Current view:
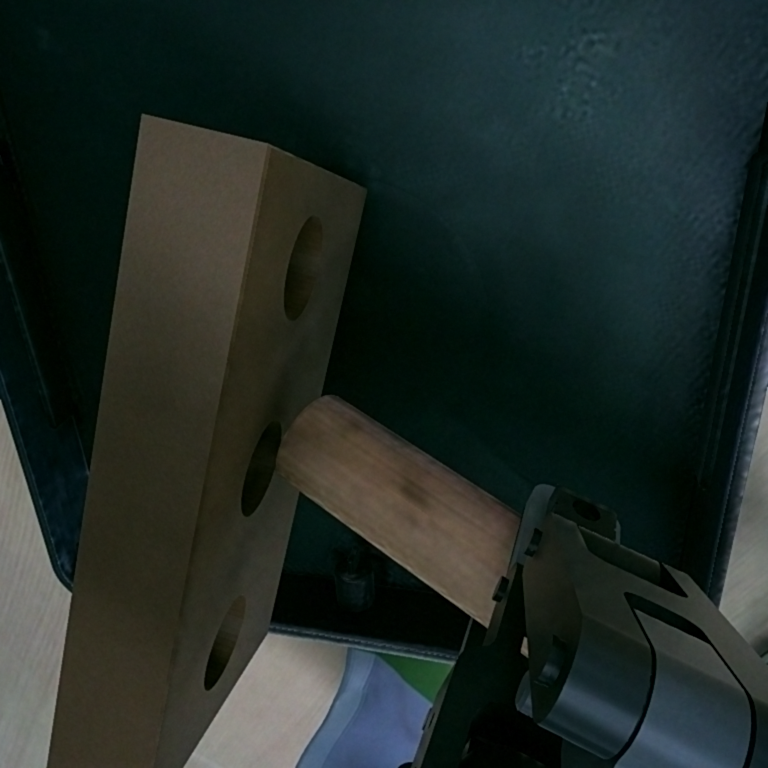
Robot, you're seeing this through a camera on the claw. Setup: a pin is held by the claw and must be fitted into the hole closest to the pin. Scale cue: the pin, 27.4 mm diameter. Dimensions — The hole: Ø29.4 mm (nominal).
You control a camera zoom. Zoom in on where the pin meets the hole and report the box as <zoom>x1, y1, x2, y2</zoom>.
<zoom>160, 300, 580, 720</zoom>
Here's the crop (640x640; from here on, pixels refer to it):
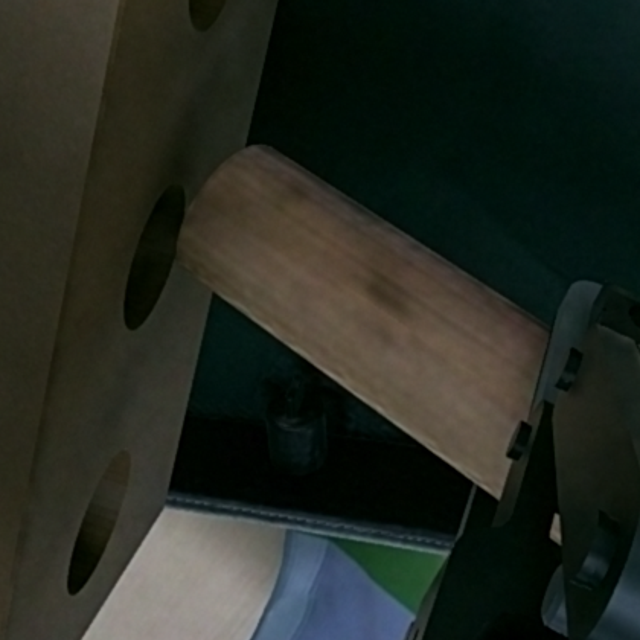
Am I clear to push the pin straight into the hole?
Not yet. Swing the pin's back end 16.9 degrees toward the top of the picture and 12.8 degrees to the far side, pivoting on its leading end. Shift the pin 12.6 mm toward the bottom of the picture and 7.6 mm to the far side. Then guide it straight in.
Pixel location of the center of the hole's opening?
[156, 255]
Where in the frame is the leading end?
[224, 205]
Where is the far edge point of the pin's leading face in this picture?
[249, 220]
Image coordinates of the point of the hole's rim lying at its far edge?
[174, 259]
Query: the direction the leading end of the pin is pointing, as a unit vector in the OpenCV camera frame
[-0.79, -0.49, 0.36]
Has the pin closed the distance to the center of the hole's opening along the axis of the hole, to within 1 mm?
no
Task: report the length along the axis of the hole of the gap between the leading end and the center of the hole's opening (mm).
11.6
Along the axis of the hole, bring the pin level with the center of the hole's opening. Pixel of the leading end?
[166, 188]
